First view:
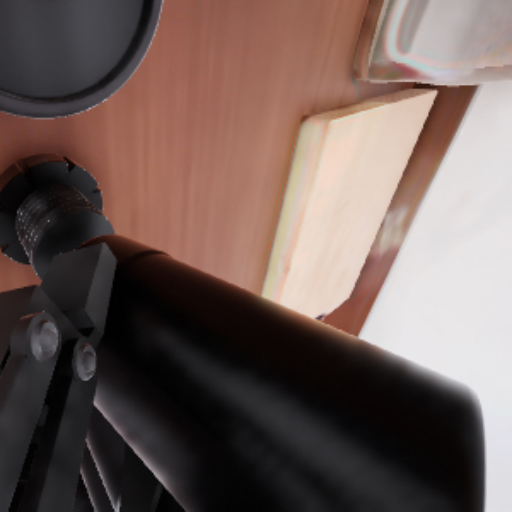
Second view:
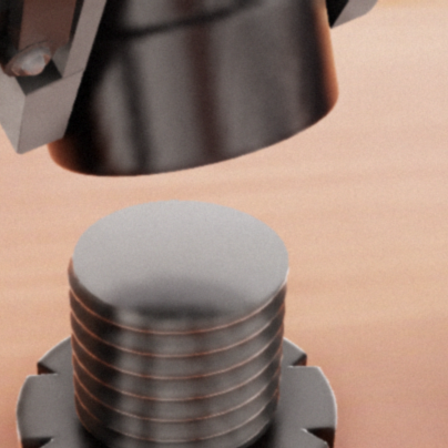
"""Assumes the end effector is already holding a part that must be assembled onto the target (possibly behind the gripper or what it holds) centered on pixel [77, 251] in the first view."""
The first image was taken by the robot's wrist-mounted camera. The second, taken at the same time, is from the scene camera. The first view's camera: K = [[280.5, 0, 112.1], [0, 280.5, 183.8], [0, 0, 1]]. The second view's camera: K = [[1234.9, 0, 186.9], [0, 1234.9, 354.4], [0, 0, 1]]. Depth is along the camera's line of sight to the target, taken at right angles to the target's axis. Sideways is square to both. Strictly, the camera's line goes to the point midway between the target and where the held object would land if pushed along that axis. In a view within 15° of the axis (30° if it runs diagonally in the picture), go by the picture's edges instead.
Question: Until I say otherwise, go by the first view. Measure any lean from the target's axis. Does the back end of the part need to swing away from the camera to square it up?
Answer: Yes
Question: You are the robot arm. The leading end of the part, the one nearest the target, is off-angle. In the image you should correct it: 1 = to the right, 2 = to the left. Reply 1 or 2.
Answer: 1
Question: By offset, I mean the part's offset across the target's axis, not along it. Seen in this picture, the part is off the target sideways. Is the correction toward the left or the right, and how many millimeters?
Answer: Toward the right, 2.9 mm
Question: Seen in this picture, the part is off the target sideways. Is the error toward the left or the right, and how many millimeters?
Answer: Toward the left, 2.9 mm
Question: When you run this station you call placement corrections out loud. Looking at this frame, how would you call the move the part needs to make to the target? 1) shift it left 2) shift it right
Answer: 2
